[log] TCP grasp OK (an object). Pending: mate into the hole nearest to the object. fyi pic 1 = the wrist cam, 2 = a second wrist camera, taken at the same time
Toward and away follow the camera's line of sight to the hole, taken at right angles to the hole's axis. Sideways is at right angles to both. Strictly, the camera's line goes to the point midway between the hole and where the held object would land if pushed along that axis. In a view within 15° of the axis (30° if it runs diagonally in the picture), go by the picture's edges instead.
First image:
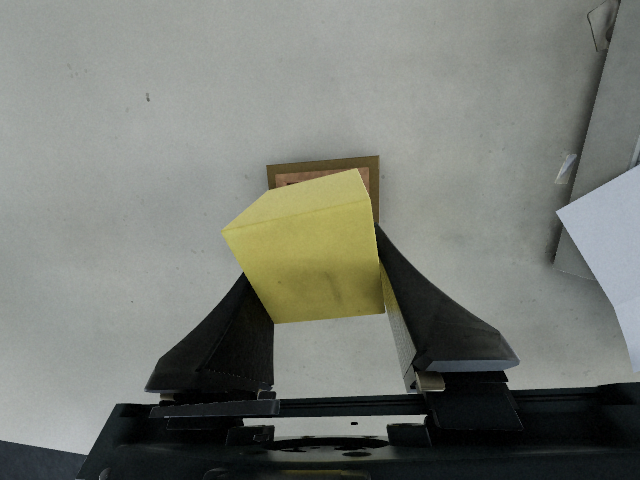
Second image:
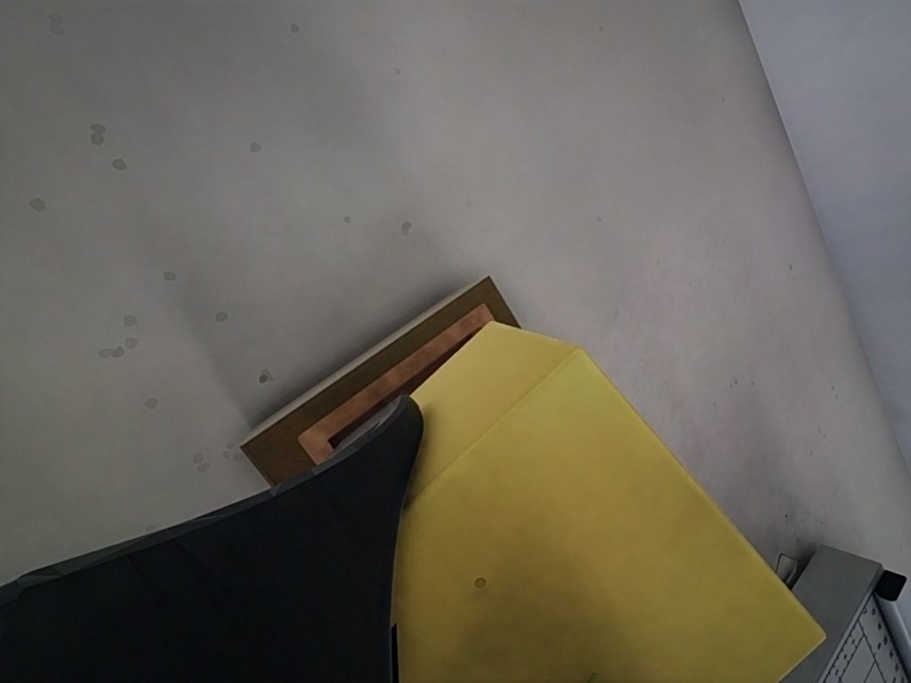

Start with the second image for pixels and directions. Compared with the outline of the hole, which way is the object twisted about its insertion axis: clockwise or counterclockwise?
It's twisted counterclockwise.
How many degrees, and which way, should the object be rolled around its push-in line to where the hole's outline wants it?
9.4° clockwise.
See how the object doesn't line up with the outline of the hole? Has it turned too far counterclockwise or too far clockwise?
counterclockwise
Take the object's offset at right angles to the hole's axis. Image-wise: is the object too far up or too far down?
Too far down
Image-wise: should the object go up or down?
Up
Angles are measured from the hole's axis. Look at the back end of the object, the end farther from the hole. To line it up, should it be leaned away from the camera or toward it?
Away
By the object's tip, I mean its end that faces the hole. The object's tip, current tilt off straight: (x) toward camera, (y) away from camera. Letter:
y
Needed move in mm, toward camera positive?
-0.6 mm
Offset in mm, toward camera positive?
0.6 mm
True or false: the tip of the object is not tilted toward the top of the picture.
False
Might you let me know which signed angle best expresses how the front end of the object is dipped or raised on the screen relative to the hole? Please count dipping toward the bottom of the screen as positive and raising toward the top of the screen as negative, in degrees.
-17.0°
